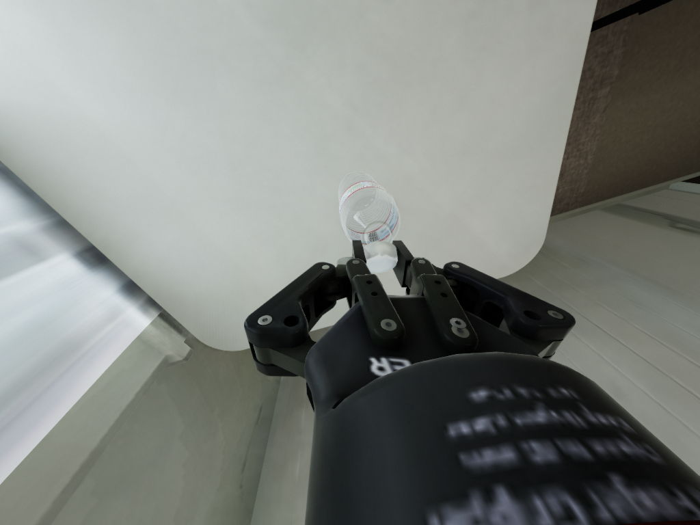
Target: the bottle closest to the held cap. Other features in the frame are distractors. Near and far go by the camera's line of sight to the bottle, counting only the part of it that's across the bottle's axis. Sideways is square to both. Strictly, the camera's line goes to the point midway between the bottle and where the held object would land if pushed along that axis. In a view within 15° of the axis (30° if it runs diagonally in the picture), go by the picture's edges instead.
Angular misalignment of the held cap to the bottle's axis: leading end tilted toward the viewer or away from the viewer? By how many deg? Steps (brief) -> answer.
Leading end at (377, 252)
10 mm back along its center line: (379, 262)
If it were straight, that would be at (380, 258)
The difference has a component of 4.4 px away from the viewer
At about 1.12 px/mm, that's 4.4 / 1.12 = 3.9 mm
Its tail end leans asin(3.9 / 10) = 23° that way, so its leading end points toward the viewer
=> 23 degrees toward
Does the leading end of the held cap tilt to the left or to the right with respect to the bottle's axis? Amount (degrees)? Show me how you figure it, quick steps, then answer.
Leading end at (377, 252)
10 mm back along its center line: (379, 262)
If it were straight, that would be at (380, 258)
The difference has a component of 2.8 px to the left
At about 1.35 px/mm, that's 2.8 / 1.35 = 2.1 mm
Its tail end leans asin(2.1 / 10) = 12° that way, so its leading end points to the right
=> 12 degrees right
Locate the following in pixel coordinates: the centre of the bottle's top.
(379, 240)
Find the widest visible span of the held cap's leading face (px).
37
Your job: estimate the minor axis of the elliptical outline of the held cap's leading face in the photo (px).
21
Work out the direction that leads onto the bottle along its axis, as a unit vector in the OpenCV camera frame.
[-0.07, -0.52, 0.85]
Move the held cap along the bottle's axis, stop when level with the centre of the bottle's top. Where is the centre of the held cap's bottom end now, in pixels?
(374, 242)
